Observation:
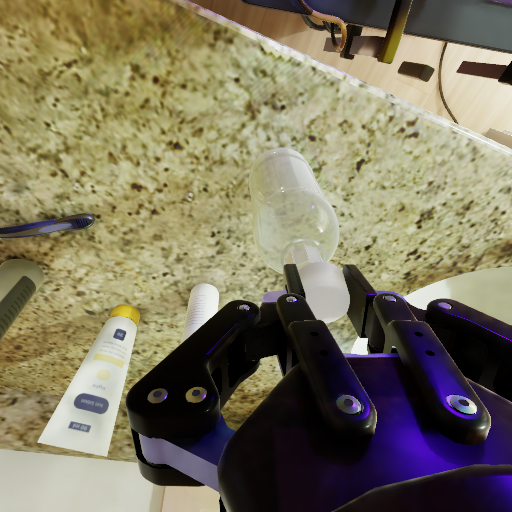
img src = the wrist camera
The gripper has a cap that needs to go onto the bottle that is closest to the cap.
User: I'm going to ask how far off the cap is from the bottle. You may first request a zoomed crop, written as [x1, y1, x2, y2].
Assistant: [260, 230, 360, 330]
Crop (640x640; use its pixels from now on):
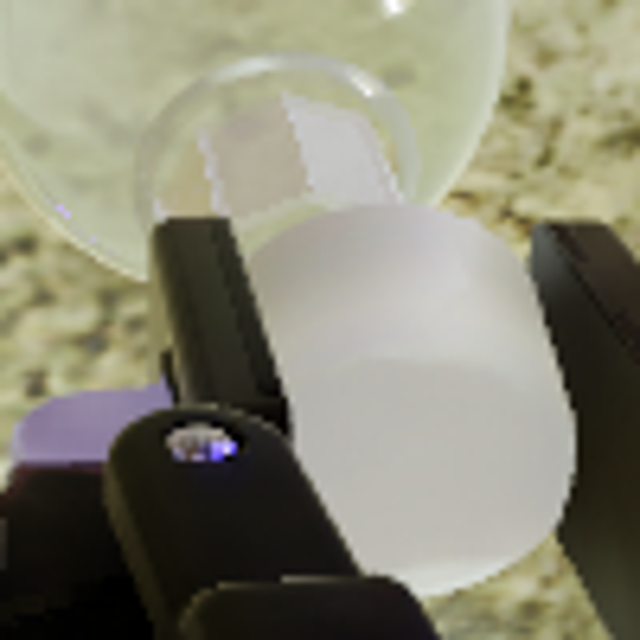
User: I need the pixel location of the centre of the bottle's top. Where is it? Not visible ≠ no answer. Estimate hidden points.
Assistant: [308, 292]
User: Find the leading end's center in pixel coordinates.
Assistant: [372, 332]
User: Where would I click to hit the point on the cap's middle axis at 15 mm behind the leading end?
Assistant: [399, 454]
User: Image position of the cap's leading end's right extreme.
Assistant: [536, 292]
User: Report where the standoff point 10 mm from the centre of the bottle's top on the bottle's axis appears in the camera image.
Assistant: [330, 365]
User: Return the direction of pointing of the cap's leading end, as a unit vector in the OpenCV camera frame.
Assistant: [0.02, -0.58, 0.81]
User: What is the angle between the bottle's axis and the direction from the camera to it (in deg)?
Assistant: 40°
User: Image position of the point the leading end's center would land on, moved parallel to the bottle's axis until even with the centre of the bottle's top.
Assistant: [348, 261]
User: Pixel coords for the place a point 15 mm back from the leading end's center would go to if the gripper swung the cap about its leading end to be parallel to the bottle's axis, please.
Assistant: [412, 453]
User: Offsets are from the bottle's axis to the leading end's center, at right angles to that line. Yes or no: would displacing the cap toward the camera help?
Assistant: No
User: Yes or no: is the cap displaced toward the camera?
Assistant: Yes
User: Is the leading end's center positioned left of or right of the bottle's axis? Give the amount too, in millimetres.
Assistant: right, 4 mm
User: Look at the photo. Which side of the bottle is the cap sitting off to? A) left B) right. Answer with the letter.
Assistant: B
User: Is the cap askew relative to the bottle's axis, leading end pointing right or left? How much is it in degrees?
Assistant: right, 4°
